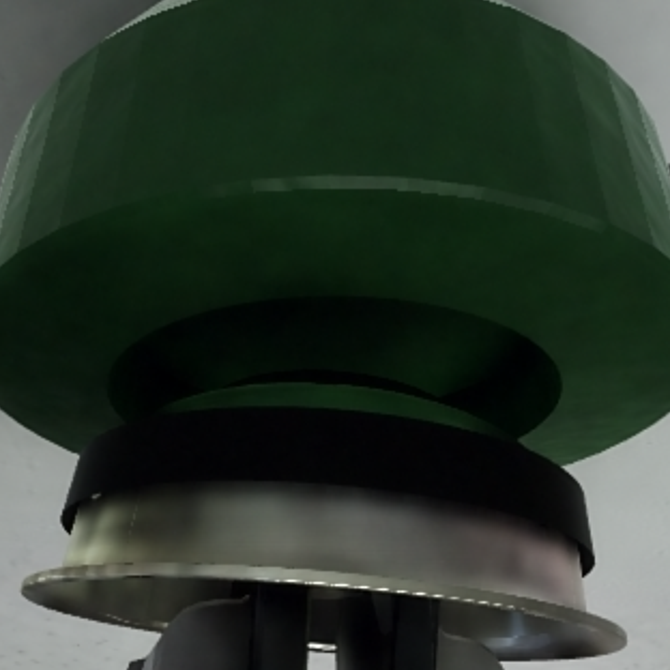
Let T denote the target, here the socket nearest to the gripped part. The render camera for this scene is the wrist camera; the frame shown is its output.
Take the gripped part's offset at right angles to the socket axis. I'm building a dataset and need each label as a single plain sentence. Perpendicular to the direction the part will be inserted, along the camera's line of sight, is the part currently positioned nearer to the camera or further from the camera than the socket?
It is positioned nearer to the camera.
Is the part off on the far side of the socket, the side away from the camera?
No
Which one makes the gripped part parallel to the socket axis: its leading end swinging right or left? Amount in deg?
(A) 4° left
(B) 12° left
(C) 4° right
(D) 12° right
A
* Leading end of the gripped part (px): [331, 426]
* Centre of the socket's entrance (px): [331, 411]
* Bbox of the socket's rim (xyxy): [106, 296, 562, 475]
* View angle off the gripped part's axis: 68°
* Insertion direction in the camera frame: [0.01, -0.89, 0.45]
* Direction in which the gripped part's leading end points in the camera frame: [0.08, -0.88, 0.46]
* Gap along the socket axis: 5 mm
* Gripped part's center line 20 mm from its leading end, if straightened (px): [331, 550]
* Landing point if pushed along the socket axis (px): [331, 399]
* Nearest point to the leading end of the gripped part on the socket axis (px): [331, 438]
